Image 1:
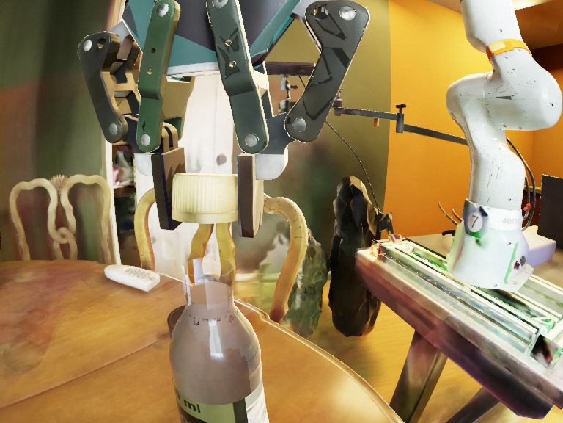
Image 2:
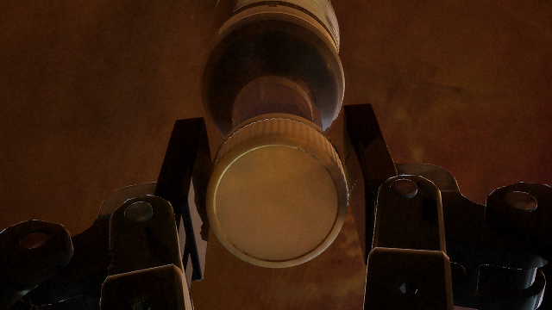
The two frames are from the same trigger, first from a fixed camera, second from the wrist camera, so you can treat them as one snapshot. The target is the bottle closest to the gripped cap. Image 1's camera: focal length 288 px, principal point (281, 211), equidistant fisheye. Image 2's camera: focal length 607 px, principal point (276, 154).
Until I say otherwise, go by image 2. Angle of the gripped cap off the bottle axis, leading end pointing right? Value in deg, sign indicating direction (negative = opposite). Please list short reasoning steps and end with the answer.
Leading end at (277, 177)
20 mm back along its center line: (277, 207)
If it were straight, that would be at (278, 213)
The difference has a component of 0.7 px left
At about 4.52 px/mm, that's 0.7 / 4.52 = 0.2 mm
Its rear end leans asin(0.2 / 20) = 1° that way, so its leading end points right
Final answer: 1
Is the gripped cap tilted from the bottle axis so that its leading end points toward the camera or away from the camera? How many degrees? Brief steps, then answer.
If it were straight, the gripped cap would be seen about 24° from end-on
It's seen about 20° from end-on
Its rear end leans 24 - 20 = 4° toward the camera, so its leading end points away from the camera
Final answer: away, 4°
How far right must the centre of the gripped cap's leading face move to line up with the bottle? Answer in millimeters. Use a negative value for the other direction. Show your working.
Leading end at (277, 177), bottle at (276, 141)
Gap along the axis ≈ 25.4 mm
Pushed straight on, it lands at (276, 141)
Its miss has a component of 0.3 px left
Scale that way ≈ 3.44 px/mm
Offset = 0.3 / 3.44 = 0.1 mm
Final answer: 0.1
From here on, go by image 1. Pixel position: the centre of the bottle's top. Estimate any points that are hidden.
(208, 266)
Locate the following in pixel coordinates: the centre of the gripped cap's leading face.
(206, 216)
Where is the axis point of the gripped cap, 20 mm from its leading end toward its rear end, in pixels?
(207, 174)
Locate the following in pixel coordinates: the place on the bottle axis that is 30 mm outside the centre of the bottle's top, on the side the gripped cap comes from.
(206, 207)
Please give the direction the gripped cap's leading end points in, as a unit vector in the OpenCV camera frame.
[-0.04, 0.99, 0.15]
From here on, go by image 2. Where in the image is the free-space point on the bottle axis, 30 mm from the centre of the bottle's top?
(277, 184)
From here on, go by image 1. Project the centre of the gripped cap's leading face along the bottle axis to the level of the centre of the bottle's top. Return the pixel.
(208, 266)
